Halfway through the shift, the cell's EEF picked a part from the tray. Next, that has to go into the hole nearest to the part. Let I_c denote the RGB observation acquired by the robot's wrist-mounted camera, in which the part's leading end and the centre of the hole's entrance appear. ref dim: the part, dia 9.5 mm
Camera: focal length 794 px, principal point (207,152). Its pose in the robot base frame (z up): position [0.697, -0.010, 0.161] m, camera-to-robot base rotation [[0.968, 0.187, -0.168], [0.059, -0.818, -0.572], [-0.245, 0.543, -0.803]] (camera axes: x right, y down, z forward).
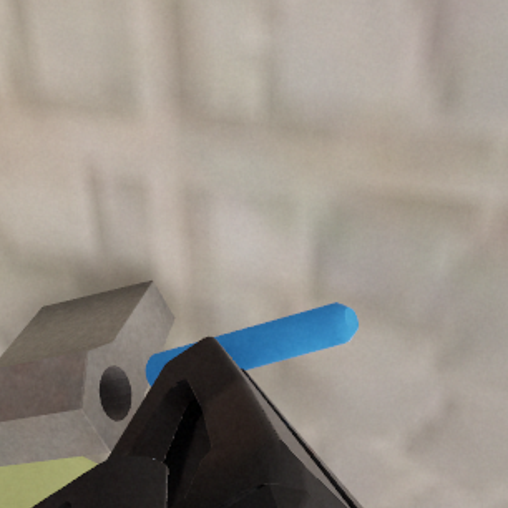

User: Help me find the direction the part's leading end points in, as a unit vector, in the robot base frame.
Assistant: [-0.75, -0.65, -0.07]

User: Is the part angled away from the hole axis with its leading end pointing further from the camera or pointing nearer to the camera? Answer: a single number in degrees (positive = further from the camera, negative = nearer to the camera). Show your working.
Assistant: If it were straight, the part would be seen about 57° from end-on
It's seen about 47° from end-on
Its tail end leans 57 - 47 = 10° nearer to the camera, so its leading end points further from the camera
Answer: +10

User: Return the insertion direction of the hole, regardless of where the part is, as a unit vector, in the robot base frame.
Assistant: [-0.85, -0.52, 0.00]

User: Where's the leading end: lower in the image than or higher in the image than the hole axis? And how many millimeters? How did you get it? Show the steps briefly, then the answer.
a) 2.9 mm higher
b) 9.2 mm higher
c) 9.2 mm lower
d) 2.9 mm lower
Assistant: Leading end at (157,373), hole at (115,393)
Gap along the axis ≈ 13.2 mm
Pushed straight in, it lands at (114,381)
Its miss has a component of 11.8 px toward the top of the picture
Scale that way ≈ 4.09 px/mm
Offset = 11.8 / 4.09 = 2.9 mm
Answer: a
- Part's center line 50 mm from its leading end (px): (326,326)
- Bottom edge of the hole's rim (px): (119,421)
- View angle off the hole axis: 54°
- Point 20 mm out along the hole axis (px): (182,381)
